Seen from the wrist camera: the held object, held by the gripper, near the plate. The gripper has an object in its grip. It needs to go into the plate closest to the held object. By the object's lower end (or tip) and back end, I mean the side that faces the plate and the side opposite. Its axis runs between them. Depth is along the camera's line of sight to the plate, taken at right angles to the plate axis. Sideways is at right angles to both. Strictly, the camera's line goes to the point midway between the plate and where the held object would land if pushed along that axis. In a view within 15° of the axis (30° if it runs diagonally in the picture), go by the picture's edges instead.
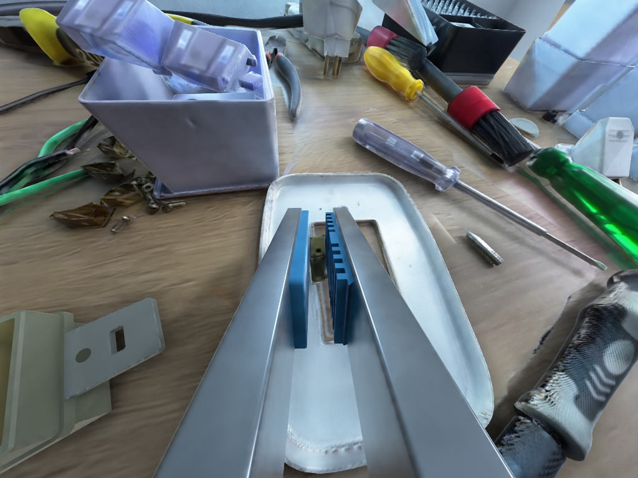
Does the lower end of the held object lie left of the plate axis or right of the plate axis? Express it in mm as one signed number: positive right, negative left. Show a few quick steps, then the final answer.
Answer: Lower end at [317, 262], plate at [358, 266]
Gap along the axis ≈ 2.2 mm
Pushed straight in, it lands at [316, 264]
Its miss has a component of 37.9 px left
Scale that way ≈ 2.1 px/mm
Offset = 37.9 / 2.1 = 18.0 mm
=> -18.0
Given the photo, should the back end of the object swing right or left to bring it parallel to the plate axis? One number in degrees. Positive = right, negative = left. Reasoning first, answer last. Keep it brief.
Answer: Lower end at [317, 262]
10 mm back along its center line: [319, 254]
If it were straight, that would be at [319, 253]
The difference has a component of 0.4 px right
At about 2.36 px/mm, that's 0.4 / 2.36 = 0.2 mm
Its back end leans asin(0.2 / 10) = 1° that way, so its lower end points left
=> -1
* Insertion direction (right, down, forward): [-0.10, 0.49, 0.87]
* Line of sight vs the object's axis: 21 deg
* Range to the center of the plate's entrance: 9.6 cm
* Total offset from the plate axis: 20.0 mm
